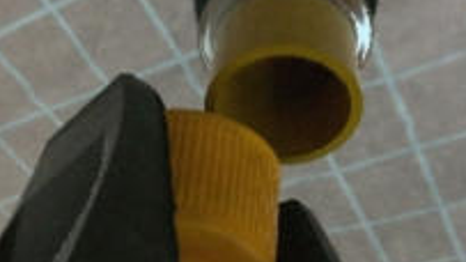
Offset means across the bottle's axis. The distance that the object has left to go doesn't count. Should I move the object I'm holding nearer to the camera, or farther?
I should move it nearer.
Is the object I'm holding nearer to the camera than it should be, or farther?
It's farther than it should be.
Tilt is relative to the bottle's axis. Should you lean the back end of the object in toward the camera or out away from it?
toward
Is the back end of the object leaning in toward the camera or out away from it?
away
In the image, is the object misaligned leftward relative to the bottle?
Yes
